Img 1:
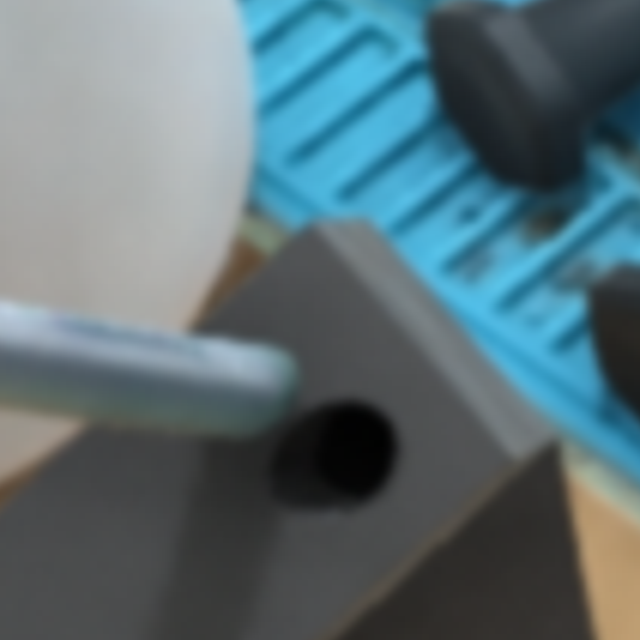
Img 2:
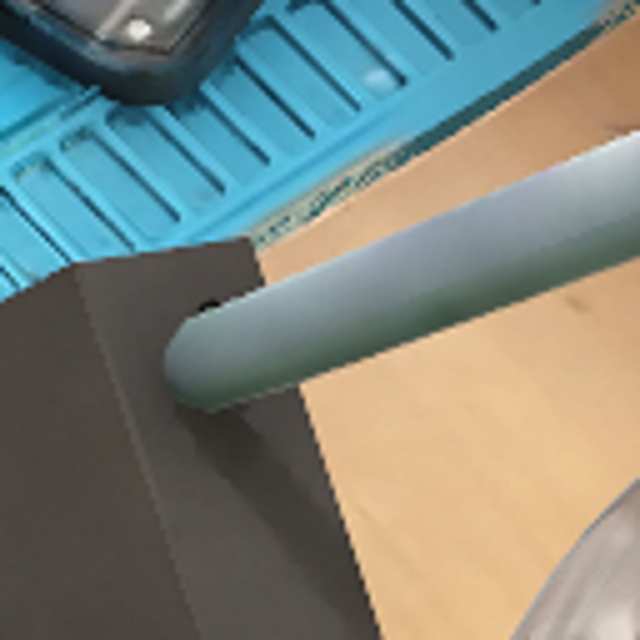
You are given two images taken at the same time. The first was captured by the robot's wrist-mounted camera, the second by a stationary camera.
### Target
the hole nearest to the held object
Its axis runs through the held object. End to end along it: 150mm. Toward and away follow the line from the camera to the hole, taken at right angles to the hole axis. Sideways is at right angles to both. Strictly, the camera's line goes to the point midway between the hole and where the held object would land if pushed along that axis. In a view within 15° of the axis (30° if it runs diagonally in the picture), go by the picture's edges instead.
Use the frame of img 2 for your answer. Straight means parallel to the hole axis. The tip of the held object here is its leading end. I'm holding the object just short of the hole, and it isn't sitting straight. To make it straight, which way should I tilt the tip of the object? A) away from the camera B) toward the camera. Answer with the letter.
B
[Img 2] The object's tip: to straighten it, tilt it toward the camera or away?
Toward, by 10°.
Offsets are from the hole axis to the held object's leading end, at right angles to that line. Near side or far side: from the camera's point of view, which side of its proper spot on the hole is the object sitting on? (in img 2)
Near side
